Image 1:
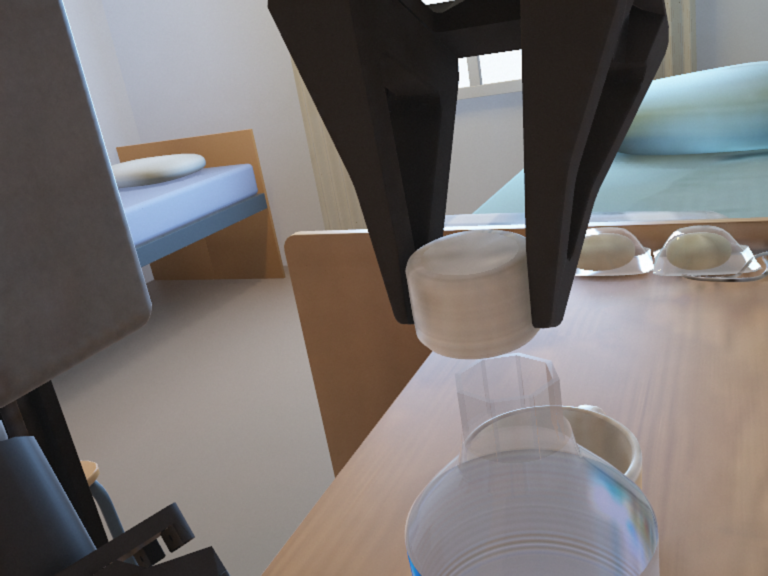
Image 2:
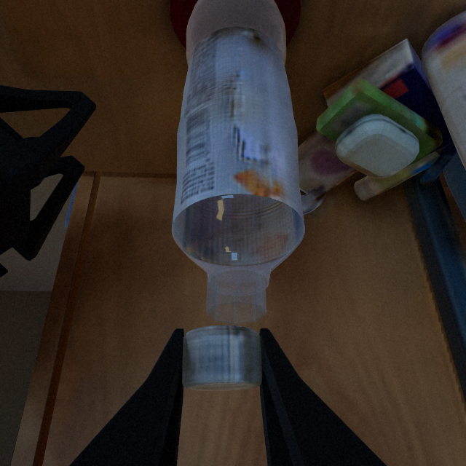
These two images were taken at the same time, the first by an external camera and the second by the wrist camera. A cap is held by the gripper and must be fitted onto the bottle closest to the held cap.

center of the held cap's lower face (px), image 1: (480, 328)
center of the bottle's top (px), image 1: (505, 376)
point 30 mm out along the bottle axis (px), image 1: (489, 249)
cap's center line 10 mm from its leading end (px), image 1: (474, 290)
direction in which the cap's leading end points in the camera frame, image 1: [0.19, 0.88, 0.43]
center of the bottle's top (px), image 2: (236, 313)
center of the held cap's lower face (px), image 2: (221, 333)
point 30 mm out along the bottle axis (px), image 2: (236, 392)
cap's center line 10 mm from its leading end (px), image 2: (221, 360)
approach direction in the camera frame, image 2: [0.00, -0.84, 0.54]
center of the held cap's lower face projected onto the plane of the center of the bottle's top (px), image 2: (221, 309)
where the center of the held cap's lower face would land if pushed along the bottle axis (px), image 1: (485, 366)

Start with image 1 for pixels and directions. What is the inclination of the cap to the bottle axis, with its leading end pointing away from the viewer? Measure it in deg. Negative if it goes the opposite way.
7

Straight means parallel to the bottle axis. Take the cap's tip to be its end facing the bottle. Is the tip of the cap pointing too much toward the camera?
No

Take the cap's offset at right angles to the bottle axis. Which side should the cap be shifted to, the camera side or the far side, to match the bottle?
The camera side, 6.0 mm.

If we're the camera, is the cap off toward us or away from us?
away from us

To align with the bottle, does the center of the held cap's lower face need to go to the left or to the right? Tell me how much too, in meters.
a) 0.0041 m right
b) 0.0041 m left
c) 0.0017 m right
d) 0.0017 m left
a

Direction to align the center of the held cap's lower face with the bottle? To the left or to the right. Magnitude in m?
0.0041 m right

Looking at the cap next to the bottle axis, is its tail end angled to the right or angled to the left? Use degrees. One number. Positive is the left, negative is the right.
1

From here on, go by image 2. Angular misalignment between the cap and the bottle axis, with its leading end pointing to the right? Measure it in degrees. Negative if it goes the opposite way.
-1
